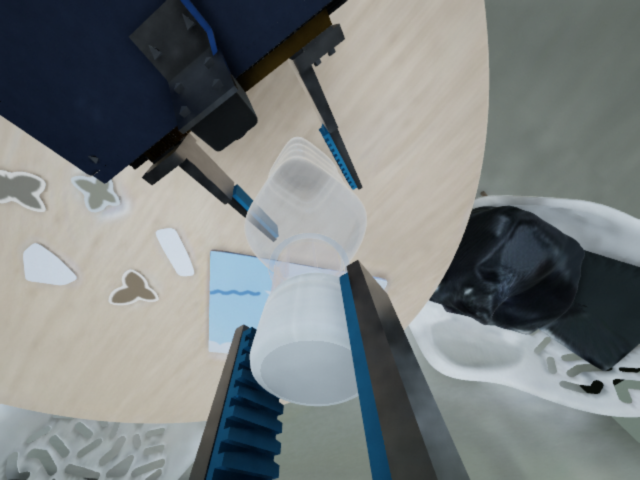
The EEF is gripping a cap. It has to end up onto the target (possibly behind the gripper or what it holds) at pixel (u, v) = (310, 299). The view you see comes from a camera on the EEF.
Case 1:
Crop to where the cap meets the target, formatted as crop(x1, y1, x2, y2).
crop(220, 240, 400, 420)
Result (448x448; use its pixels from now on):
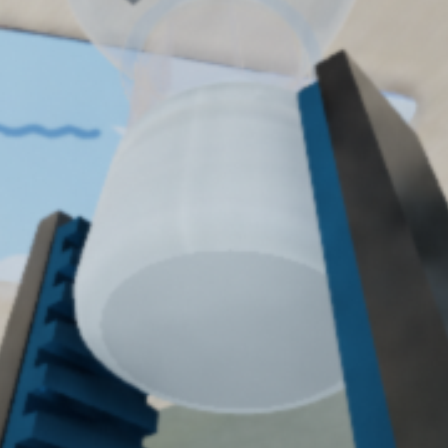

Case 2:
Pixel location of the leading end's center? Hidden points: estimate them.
(241, 172)

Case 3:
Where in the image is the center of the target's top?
(226, 147)

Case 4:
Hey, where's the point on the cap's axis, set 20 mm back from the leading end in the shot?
(234, 320)

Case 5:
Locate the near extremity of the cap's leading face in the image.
(234, 73)

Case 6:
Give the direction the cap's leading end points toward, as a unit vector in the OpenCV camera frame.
[0.03, -0.48, 0.88]

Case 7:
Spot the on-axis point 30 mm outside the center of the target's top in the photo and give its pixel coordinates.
(242, 373)

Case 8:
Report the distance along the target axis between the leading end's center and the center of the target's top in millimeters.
5 mm

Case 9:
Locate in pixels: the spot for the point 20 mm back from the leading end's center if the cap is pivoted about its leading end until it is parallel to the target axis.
(256, 318)

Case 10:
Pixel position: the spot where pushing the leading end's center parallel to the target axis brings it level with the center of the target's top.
(239, 145)

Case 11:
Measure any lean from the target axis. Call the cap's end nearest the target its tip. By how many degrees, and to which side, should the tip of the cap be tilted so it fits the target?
6° to the left

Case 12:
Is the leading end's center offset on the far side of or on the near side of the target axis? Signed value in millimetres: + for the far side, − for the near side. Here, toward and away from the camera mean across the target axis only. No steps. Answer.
0
